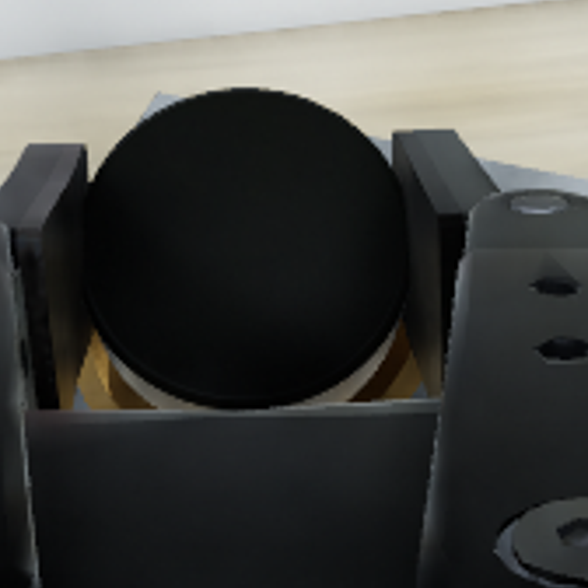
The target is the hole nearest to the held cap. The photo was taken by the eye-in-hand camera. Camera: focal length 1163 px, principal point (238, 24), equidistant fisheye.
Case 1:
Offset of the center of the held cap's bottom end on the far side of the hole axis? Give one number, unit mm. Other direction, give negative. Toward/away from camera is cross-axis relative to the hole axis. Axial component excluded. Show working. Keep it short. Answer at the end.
Lower end at (247, 280), hole at (252, 310)
Gap along the axis ≈ 10.5 mm
Pushed straight in, it lands at (258, 328)
Its miss has a component of 18.4 px toward the camera
Scale that way ≈ 6.08 px/mm
Offset = 18.4 / 6.08 = 3.0 mm
Final answer: -3.0

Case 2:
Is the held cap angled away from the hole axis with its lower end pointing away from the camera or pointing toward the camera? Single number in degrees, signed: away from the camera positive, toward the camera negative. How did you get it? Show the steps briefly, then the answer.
Lower end at (247, 280)
10 mm back along its center line: (245, 256)
If it were straight, that would be at (234, 229)
The difference has a component of 25.0 px toward the camera
At about 6.53 px/mm, that's 25.0 / 6.53 = 3.8 mm
Its top leans asin(3.8 / 10) = 22° that way, so its lower end points away from the camera
Final answer: 22

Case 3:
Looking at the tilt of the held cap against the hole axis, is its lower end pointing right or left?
Left

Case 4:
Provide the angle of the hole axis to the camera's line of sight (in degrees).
37°
